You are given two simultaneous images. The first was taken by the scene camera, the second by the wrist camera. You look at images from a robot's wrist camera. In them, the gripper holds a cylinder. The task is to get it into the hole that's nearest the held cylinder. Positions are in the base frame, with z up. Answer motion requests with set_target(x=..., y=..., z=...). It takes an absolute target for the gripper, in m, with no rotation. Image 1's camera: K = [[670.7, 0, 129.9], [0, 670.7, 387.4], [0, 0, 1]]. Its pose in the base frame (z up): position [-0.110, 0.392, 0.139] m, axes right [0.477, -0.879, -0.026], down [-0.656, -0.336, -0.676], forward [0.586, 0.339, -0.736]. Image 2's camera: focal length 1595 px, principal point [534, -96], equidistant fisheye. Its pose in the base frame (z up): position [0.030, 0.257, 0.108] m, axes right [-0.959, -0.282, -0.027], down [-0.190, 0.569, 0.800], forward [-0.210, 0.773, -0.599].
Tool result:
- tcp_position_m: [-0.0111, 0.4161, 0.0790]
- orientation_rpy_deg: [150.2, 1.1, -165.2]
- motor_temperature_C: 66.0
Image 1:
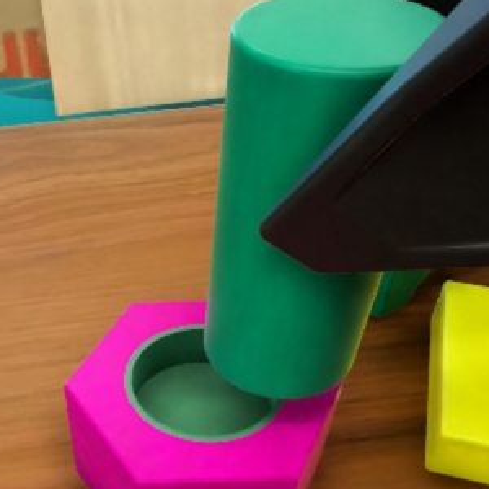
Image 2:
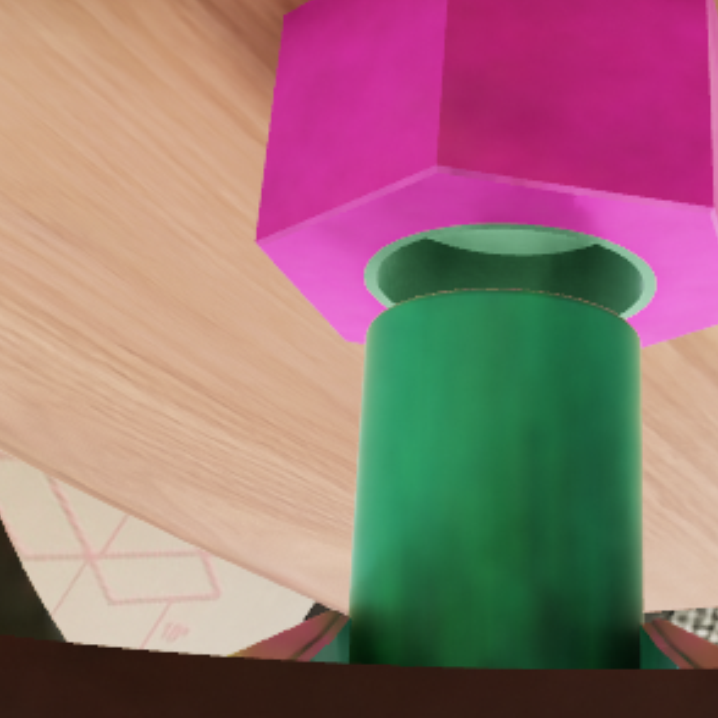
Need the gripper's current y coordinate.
0.4161 m
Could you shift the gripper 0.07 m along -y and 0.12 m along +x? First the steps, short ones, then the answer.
Now at [-0.0111, 0.4161, 0.0790]
Move by [0.1200, -0.0700, 0.0000]
x: -0.0111 + 0.1200 = 0.1089
y: 0.4161 - 0.0700 = 0.3461
z: 0.0790 + 0.0000 = 0.0790
Answer: set_target(x=0.1089, y=0.3461, z=0.0790)
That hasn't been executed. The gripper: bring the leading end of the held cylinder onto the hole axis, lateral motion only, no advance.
set_target(x=-0.0152, y=0.4296, z=0.0790)
